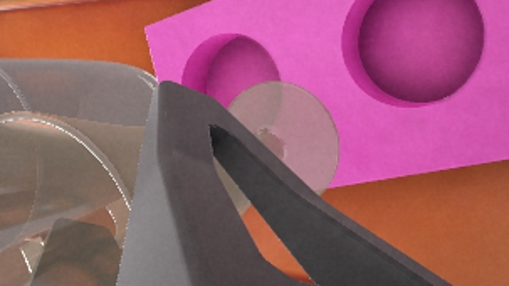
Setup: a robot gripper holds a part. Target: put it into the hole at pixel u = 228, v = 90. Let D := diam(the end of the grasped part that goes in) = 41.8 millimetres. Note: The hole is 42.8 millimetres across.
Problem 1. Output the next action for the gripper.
Move the part 22.3 mm toward the top of the picture and 23.3 mm away from the viewer. Then slide it straight in.
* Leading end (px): [277, 145]
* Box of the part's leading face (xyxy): [221, 80, 341, 208]
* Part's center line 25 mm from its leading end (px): [242, 158]
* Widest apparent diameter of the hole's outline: 115 px
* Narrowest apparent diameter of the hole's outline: 100 px
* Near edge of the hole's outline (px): [280, 77]
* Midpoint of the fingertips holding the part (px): [128, 163]
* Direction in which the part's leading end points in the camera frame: [0.52, -0.12, 0.85]
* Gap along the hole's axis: 18.9 mm
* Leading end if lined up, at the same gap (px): [202, 94]
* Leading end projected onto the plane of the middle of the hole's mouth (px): [299, 137]
